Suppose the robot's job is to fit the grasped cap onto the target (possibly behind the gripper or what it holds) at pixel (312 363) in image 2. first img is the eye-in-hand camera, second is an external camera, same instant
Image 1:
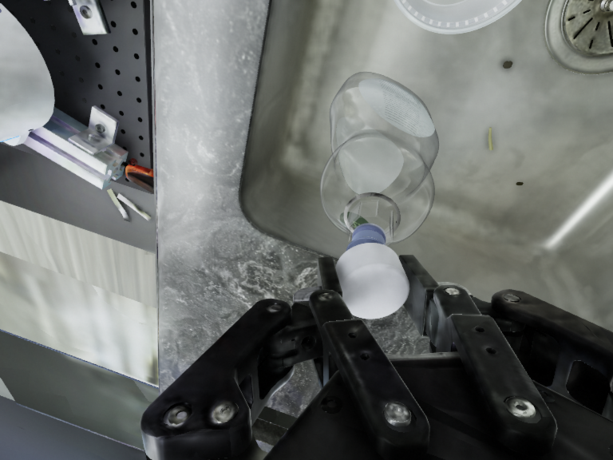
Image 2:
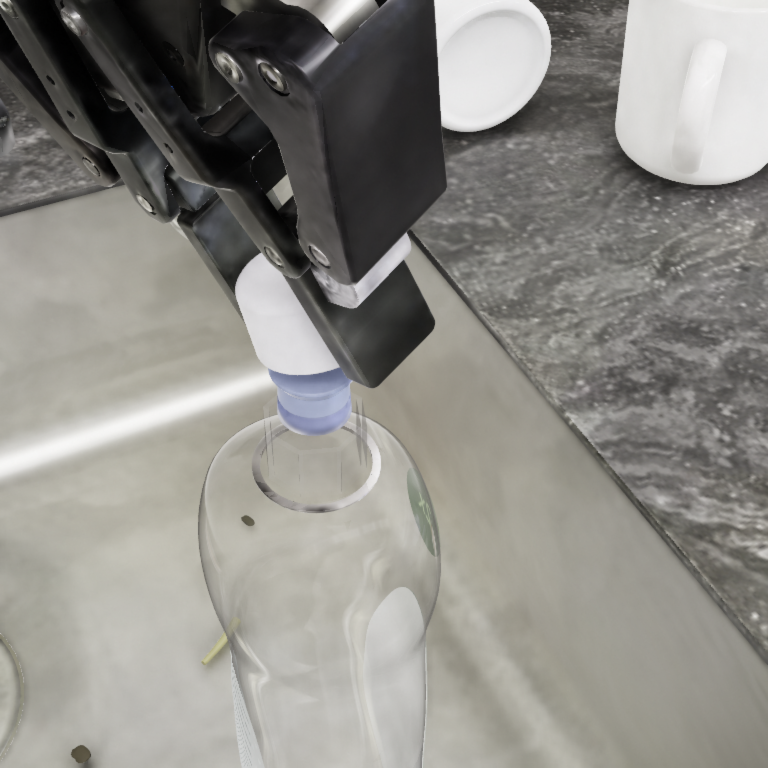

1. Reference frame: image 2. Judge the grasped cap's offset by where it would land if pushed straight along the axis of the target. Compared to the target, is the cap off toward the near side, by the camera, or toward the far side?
Toward the far side, 3.6 mm.
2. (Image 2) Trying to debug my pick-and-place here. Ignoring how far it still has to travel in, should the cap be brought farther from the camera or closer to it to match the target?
Closer
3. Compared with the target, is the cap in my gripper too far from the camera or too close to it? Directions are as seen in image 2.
It's too far from the camera.
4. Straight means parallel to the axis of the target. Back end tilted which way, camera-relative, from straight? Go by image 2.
Away from the camera.
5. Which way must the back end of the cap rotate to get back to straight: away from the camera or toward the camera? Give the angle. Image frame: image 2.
Toward the camera, 8°
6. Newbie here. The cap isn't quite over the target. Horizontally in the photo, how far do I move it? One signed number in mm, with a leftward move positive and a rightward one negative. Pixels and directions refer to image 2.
+2.6 mm
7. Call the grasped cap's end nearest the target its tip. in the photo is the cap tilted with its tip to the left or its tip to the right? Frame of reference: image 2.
right
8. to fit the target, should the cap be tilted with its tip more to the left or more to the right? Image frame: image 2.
left
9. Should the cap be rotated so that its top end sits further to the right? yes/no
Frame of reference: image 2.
yes
